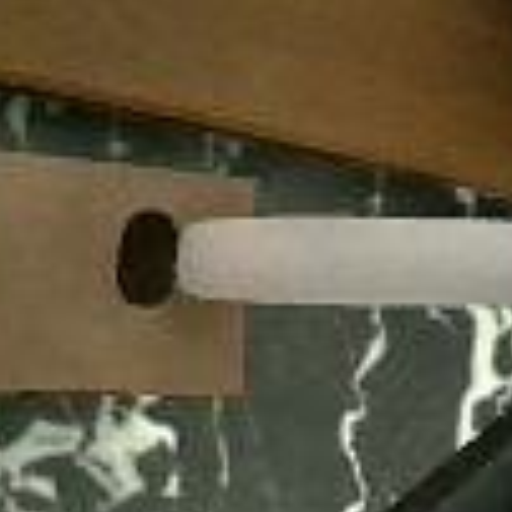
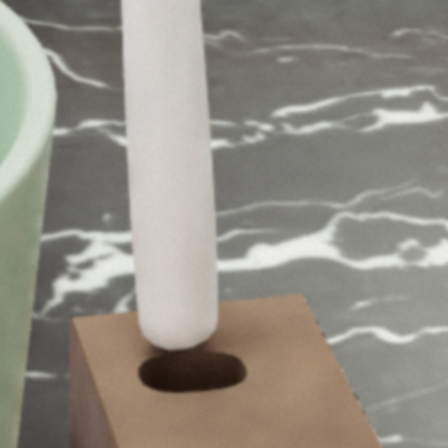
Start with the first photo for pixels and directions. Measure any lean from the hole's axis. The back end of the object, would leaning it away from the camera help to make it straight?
No
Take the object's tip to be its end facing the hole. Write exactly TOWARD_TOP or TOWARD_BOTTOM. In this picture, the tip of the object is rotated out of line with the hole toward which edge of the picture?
TOWARD_BOTTOM
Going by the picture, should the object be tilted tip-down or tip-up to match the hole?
tip-up
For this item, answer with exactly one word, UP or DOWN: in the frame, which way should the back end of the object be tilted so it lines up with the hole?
DOWN
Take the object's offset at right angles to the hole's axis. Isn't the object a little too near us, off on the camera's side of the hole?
No
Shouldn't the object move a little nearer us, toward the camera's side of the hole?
Yes
